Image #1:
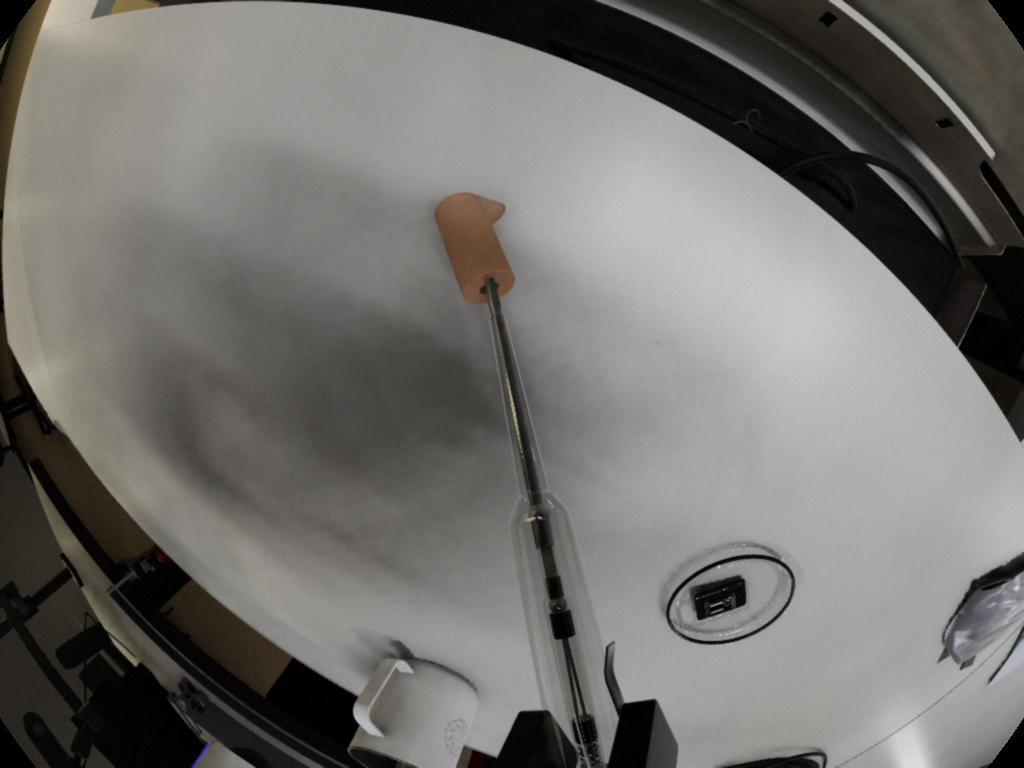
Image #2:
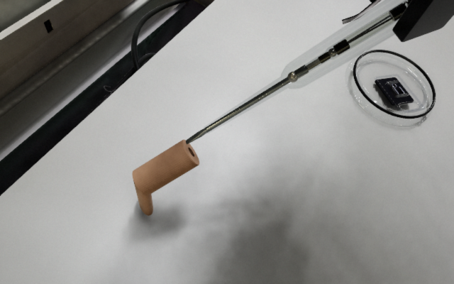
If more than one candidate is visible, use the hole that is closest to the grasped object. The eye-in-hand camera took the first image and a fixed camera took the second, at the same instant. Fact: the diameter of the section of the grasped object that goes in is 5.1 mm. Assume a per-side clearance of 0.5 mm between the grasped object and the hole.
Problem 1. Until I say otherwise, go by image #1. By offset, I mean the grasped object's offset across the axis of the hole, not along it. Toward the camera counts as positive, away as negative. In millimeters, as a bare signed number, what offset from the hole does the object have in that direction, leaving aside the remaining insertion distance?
8
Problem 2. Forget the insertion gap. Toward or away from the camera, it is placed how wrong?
Too much toward the camera
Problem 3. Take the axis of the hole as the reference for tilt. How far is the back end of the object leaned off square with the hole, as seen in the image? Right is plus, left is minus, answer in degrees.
-7.5°
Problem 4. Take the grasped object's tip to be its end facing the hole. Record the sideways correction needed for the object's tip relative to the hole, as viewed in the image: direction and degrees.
Left, 7.5°
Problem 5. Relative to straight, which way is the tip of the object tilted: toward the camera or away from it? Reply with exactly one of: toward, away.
away
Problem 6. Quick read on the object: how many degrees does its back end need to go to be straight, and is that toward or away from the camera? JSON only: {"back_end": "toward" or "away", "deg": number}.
{"back_end": "away", "deg": 7.5}
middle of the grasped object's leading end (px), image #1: [488, 278]
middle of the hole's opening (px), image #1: [489, 288]
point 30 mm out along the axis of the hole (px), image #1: [524, 376]
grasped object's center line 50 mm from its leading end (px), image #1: [525, 448]
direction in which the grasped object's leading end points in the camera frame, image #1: [-0.19, -0.89, 0.41]
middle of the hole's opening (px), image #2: [191, 152]
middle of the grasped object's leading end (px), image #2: [186, 142]
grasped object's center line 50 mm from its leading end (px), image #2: [264, 93]
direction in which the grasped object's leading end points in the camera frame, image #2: [-0.82, 0.48, 0.32]
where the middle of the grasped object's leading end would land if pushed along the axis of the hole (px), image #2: [183, 144]
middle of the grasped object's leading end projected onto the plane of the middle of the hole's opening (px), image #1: [487, 274]
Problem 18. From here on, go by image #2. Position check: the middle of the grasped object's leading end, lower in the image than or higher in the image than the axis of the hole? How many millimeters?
higher, 6 mm
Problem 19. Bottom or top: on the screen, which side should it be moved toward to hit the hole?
bottom
